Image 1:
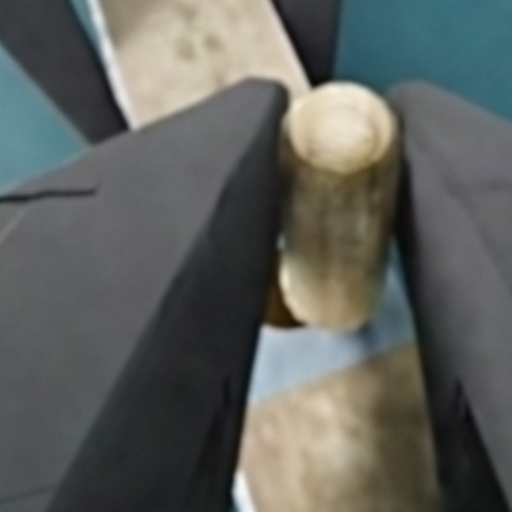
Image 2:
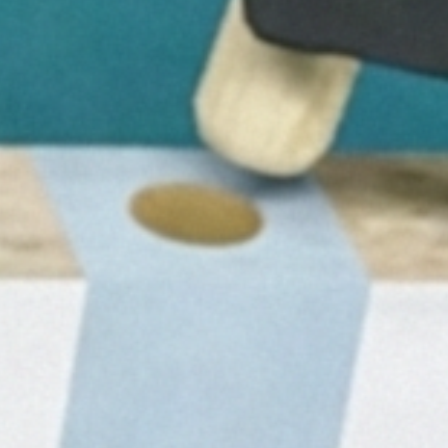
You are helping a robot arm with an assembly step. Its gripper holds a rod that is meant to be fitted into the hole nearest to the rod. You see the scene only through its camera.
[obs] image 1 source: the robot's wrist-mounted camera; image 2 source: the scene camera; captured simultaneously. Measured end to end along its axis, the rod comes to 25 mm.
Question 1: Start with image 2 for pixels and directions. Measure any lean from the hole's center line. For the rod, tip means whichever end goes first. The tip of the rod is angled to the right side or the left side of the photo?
It is angled to the left side.
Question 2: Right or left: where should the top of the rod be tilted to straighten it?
left
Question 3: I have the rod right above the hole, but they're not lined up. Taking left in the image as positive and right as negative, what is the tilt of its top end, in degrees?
-11.3°
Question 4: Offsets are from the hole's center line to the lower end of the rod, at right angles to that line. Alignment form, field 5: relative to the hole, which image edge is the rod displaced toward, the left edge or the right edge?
Right edge
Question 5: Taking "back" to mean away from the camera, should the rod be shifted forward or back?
forward
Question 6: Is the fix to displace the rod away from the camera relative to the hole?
No
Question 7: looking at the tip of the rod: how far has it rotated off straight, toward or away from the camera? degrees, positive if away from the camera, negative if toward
-6.1°
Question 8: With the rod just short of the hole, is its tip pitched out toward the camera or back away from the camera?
Out toward the camera
